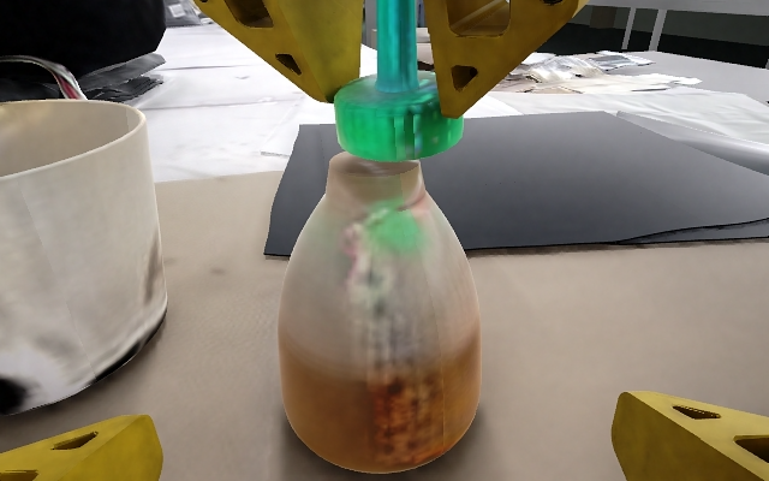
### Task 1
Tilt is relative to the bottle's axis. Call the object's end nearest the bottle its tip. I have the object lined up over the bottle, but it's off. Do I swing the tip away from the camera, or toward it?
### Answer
Toward the camera.

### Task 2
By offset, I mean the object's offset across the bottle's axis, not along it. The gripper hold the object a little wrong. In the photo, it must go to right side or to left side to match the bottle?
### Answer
Left side

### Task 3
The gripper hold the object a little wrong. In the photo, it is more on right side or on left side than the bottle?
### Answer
Right side

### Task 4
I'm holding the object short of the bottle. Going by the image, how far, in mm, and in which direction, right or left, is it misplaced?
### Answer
6.7 mm, right

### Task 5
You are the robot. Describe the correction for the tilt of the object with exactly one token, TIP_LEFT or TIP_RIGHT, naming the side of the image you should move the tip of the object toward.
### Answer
TIP_LEFT
